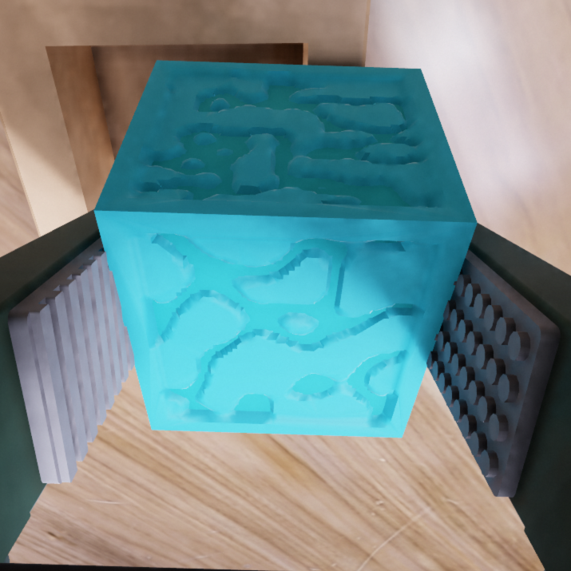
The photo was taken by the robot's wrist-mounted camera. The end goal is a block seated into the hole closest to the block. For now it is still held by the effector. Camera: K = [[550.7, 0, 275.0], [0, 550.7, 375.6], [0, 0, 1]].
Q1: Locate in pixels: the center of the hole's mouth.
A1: (191, 174)
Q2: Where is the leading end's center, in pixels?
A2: (284, 184)
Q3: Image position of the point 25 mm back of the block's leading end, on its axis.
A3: (282, 254)
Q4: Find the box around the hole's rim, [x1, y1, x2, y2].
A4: [45, 42, 308, 273]
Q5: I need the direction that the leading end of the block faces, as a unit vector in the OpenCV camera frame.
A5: [0.02, -0.76, 0.65]
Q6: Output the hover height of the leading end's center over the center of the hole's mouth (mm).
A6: 5.7
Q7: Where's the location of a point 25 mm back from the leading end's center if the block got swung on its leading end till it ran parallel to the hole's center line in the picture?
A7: (284, 239)
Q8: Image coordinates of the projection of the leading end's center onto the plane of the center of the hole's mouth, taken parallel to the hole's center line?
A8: (284, 174)
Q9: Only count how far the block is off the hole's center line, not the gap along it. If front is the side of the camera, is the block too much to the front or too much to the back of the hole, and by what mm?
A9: Too much to the front, 4.1 mm.
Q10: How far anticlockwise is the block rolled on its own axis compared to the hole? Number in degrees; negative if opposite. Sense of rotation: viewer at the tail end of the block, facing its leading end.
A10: -2
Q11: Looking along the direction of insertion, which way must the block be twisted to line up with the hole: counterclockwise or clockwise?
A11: counterclockwise
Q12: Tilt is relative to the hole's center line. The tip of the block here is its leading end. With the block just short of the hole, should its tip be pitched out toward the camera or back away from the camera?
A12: Back away from the camera
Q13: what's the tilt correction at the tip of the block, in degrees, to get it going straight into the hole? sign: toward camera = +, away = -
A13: -8°
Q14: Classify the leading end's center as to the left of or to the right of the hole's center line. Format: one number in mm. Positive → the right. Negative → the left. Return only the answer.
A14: 21.1
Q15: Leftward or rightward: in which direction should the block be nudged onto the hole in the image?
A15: Leftward
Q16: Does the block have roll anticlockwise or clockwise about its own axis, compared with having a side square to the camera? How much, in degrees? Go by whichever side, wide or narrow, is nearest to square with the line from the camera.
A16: 1° clockwise
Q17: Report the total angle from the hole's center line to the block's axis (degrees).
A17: 8
